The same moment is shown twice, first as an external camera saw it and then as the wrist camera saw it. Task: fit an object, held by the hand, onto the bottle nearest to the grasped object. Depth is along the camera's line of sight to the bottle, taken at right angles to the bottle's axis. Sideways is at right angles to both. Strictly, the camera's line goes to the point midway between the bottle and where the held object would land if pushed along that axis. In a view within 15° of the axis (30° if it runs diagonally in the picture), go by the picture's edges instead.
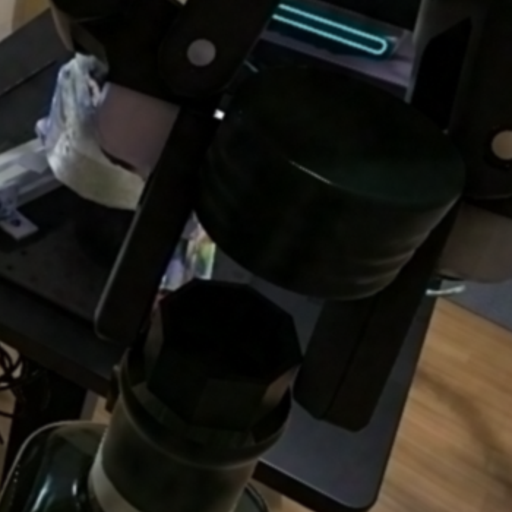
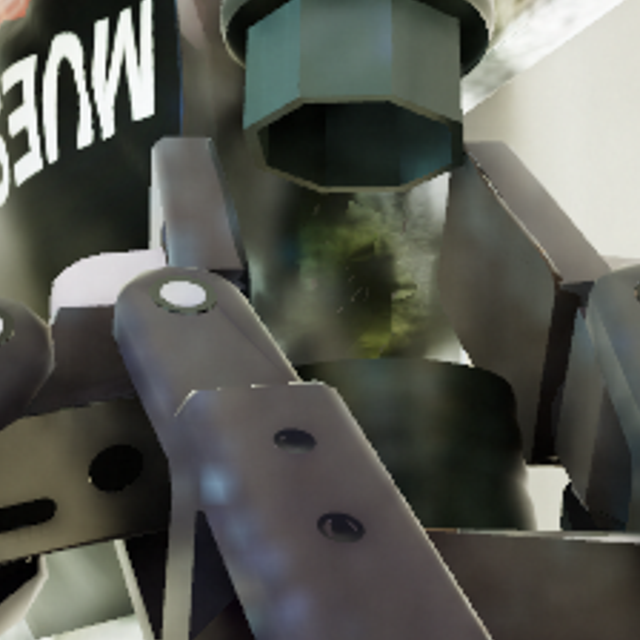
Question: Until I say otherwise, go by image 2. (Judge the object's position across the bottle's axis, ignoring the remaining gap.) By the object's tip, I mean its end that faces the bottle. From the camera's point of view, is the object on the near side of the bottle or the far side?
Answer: The far side.
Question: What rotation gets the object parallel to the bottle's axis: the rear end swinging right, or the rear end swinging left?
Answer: left
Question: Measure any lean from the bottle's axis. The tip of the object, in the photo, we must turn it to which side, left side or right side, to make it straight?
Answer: right
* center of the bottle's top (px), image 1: (229,328)
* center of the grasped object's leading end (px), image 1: (292,221)
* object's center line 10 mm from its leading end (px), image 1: (324,169)
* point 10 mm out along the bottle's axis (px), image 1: (247,288)
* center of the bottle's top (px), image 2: (355,146)
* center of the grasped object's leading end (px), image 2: (363,403)
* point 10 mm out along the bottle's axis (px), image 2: (355,227)
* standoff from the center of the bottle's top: 28 mm
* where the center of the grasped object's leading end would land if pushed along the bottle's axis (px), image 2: (362,163)
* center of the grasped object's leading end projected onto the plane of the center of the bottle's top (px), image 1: (235,346)
